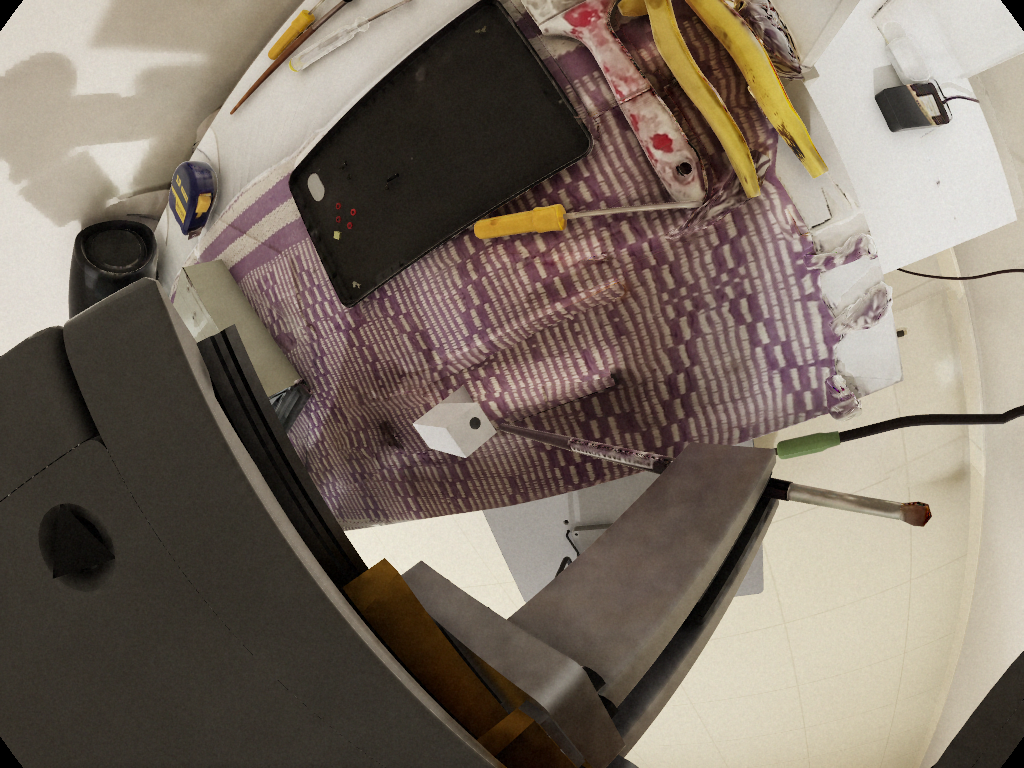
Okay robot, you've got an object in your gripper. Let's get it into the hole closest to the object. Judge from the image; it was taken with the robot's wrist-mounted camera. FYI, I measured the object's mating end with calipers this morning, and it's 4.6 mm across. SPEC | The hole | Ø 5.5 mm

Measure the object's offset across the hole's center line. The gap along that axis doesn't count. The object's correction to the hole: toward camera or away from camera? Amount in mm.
Toward camera, 8 mm.
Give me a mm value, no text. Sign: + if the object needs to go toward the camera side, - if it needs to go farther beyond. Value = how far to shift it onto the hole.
8
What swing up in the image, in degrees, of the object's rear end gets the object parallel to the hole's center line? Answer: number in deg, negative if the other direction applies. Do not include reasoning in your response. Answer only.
5
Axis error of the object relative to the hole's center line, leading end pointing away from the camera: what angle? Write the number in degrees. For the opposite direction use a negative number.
-4
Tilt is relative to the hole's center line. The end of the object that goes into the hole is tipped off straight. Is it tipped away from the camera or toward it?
toward
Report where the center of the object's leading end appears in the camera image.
x=500, y=426
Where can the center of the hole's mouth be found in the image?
x=475, y=423
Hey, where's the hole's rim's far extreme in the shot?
x=480, y=423
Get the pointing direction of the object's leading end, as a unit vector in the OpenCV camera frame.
[-0.53, -0.04, 0.85]
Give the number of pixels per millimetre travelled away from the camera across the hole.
1.9
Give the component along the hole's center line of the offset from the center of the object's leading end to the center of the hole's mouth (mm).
11 mm
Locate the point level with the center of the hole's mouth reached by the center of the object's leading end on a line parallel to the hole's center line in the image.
x=490, y=425
